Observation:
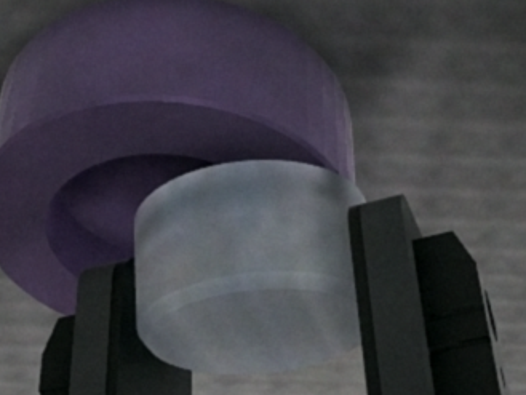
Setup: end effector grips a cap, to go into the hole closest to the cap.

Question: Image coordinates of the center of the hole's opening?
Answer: [167, 238]
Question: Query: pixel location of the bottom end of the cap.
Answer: [250, 221]
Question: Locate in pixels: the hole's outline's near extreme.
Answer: [168, 154]
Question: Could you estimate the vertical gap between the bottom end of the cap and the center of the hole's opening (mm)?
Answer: 3.4
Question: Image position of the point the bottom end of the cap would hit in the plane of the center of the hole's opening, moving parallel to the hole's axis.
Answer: [251, 202]
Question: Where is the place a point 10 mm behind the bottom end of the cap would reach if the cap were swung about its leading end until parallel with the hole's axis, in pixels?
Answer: [249, 280]
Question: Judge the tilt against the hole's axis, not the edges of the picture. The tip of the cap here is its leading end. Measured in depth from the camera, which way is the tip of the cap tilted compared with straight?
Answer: Toward the camera
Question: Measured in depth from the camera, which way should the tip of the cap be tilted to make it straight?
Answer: Away from the camera
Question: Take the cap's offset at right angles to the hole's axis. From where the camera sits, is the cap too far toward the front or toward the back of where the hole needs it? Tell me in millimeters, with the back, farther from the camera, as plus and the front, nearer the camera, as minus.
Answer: -8.9 mm
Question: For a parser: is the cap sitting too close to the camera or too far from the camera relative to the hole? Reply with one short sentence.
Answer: It is too close to the camera.
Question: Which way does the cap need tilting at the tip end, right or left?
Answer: Right
